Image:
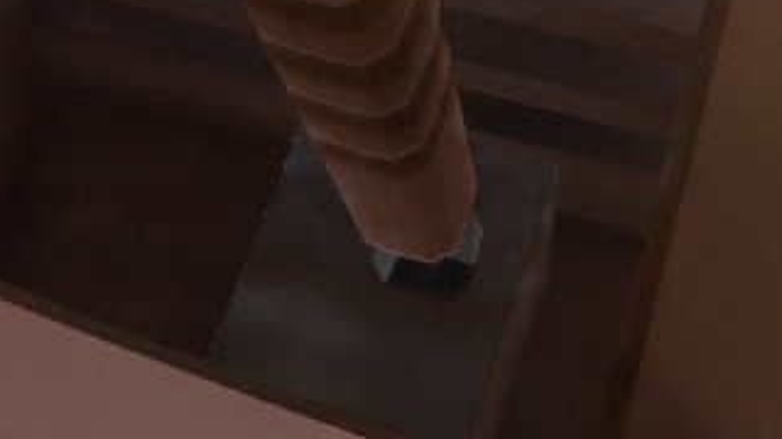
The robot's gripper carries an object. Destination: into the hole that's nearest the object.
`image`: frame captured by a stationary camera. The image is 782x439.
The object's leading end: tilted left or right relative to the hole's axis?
right
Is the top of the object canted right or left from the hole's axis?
left
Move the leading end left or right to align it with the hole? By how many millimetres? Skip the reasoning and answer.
right, 0.7 mm
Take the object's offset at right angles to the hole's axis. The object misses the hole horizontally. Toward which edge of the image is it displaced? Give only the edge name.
left
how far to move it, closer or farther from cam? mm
farther, 8.7 mm
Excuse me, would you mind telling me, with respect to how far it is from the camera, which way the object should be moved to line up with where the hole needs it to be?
Farther from the camera
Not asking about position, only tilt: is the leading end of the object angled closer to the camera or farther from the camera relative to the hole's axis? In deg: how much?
farther, 8.2°
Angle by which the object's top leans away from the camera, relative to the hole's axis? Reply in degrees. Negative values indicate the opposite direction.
-8.2
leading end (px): (416, 205)
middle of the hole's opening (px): (427, 246)
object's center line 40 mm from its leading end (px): (355, 29)
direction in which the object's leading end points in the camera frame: [0.00, 0.33, 0.94]
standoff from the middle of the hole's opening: 33.0 mm
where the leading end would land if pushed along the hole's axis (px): (424, 353)
